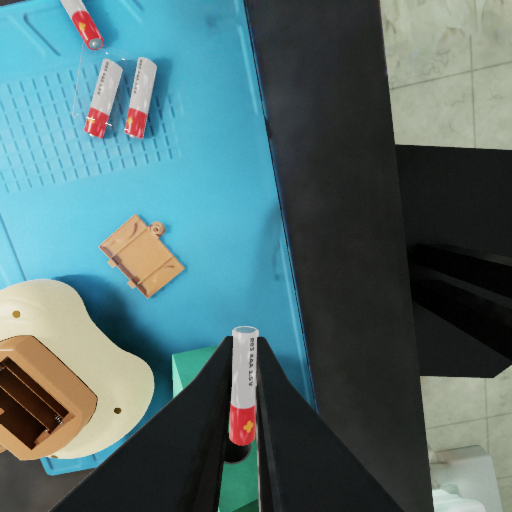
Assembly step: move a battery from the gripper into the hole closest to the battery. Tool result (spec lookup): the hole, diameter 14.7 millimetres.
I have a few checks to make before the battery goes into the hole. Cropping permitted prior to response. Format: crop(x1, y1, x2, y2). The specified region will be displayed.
crop(120, 302, 330, 512)
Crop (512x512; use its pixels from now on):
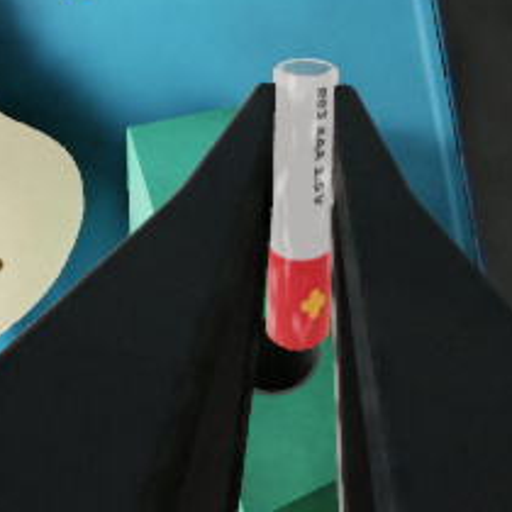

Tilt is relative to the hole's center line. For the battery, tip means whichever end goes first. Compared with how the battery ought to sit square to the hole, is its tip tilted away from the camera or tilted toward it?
Toward it

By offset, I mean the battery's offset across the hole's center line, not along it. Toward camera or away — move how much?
9.6 mm away from the camera.

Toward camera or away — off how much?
9.6 mm toward the camera.

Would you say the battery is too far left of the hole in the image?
No

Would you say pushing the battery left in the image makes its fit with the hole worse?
No

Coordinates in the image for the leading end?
(297, 335)

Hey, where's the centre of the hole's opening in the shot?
(274, 352)

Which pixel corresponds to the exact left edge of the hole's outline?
(233, 352)

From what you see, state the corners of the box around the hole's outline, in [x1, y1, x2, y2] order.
[234, 317, 315, 391]

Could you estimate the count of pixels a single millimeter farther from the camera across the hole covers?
5.0

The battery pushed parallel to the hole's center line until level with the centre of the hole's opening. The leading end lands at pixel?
(295, 403)

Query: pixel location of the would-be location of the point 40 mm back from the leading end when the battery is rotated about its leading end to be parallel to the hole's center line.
(305, 111)
